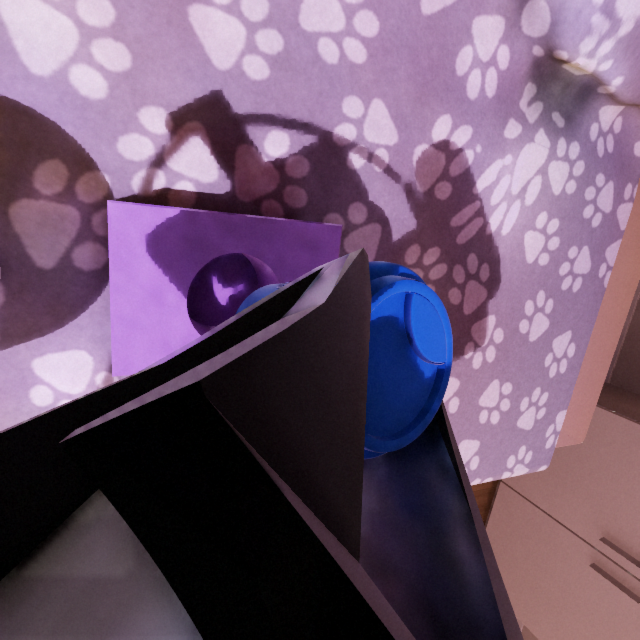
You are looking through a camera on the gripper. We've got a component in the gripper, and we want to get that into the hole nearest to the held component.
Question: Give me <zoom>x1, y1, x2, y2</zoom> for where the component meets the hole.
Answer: <zoom>150, 180, 490, 520</zoom>
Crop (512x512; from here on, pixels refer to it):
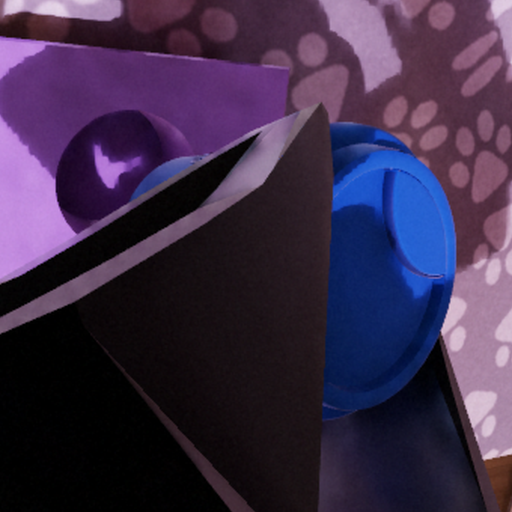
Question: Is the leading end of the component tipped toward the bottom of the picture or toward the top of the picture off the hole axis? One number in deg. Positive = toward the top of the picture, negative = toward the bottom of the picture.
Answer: -6.8
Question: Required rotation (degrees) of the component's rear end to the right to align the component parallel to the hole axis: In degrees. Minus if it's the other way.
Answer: -12.3
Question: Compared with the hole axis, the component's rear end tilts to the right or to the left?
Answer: Right
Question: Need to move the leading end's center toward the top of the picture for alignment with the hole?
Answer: Yes
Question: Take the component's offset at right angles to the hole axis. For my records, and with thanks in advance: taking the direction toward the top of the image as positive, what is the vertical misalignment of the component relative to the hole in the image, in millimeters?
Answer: -1.7 mm
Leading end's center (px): (186, 231)
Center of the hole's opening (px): (131, 183)
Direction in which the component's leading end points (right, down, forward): [-0.63, -0.11, 0.77]
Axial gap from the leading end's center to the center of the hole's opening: 0.0325 m
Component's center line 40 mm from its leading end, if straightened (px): (300, 325)
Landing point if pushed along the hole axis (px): (136, 189)
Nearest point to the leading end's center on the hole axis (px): (180, 222)
